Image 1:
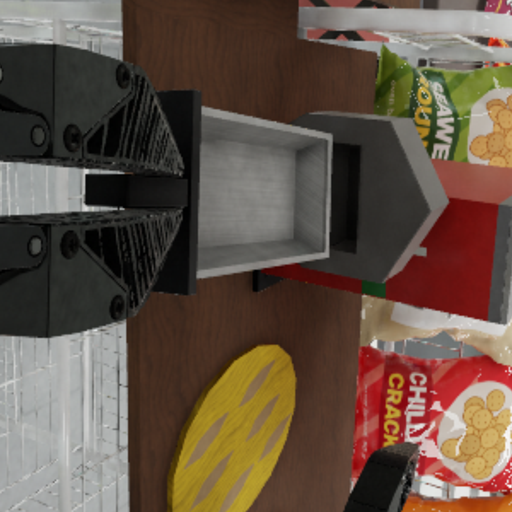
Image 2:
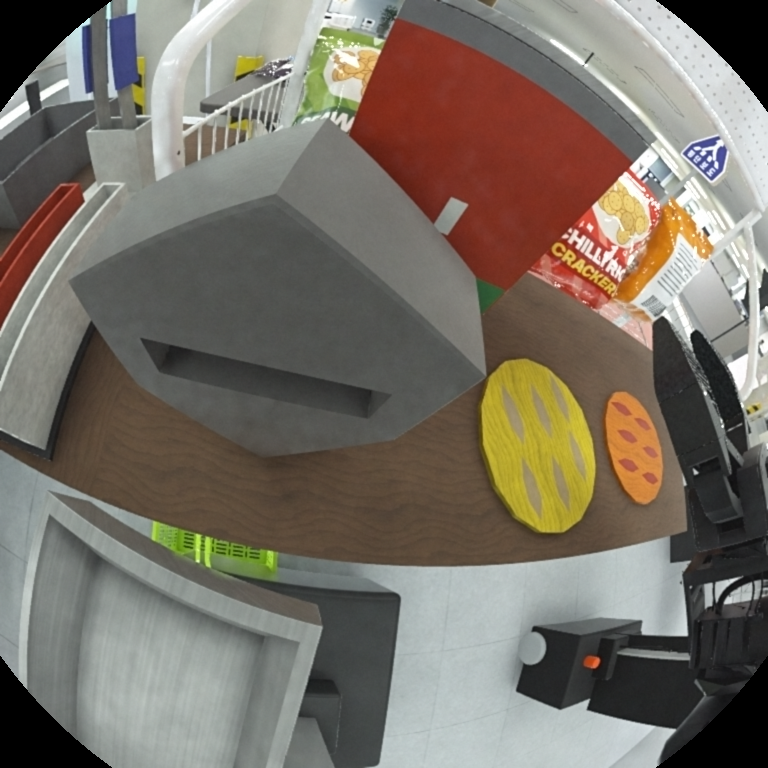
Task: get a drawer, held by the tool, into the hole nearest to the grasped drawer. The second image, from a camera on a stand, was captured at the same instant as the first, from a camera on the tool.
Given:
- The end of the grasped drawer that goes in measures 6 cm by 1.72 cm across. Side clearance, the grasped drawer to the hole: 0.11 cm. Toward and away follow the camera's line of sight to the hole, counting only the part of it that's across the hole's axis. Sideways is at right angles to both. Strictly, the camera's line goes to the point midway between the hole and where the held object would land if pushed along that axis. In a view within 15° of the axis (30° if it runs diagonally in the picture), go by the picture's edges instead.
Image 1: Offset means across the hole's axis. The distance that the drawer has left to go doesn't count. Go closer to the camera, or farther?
Farther.
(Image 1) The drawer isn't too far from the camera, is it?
No, it isn't.
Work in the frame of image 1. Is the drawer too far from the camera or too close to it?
Too close to the camera, by 11.4 mm.
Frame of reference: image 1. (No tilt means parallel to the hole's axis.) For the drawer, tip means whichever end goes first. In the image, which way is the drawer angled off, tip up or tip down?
Tip down
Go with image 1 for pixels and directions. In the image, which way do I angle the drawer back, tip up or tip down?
Tip up
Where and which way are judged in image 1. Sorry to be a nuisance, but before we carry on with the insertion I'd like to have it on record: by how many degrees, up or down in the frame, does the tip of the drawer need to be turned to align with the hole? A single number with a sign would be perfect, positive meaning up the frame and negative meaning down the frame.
+9°
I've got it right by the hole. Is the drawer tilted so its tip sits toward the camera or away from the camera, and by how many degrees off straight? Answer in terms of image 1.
Tip away from the camera, 4°
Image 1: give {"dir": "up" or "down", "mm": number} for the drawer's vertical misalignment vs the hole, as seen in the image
{"dir": "up", "mm": 6.1}
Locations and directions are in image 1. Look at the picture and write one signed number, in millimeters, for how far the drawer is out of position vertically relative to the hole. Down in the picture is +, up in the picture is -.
-6.1 mm
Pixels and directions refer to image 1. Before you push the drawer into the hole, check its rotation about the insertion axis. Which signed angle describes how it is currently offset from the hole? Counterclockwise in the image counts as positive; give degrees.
+6°
